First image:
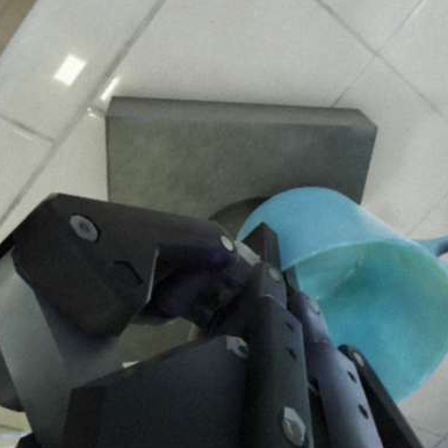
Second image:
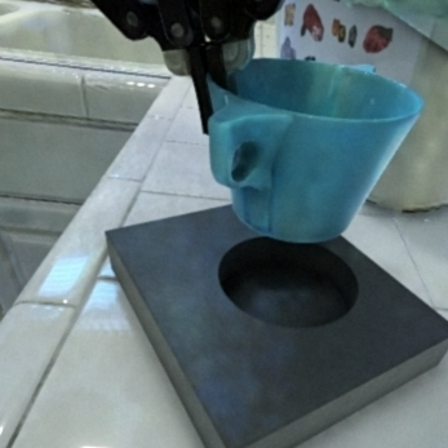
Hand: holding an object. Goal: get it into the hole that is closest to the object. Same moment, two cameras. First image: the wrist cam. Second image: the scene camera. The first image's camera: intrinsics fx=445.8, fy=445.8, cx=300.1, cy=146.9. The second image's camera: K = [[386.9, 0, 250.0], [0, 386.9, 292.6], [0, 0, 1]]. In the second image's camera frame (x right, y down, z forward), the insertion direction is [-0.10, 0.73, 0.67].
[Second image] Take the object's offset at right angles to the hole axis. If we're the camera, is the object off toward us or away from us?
away from us
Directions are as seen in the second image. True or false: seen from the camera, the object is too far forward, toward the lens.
False
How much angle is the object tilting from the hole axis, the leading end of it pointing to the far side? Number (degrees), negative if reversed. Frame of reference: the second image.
0
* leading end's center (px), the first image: (300, 243)
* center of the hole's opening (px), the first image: (257, 256)
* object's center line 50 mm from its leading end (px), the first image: (332, 317)
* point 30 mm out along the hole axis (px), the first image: (267, 294)
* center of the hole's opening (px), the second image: (288, 275)
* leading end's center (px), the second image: (291, 210)
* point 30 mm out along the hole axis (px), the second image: (298, 229)
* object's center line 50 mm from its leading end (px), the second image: (308, 119)
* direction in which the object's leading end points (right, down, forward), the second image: [-0.10, 0.74, 0.67]
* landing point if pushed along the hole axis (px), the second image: (284, 244)
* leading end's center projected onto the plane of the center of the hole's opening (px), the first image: (289, 217)
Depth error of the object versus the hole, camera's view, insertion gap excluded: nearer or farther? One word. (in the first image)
nearer
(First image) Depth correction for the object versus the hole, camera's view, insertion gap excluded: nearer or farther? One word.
farther
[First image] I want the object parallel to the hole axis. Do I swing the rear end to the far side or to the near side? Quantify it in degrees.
0°
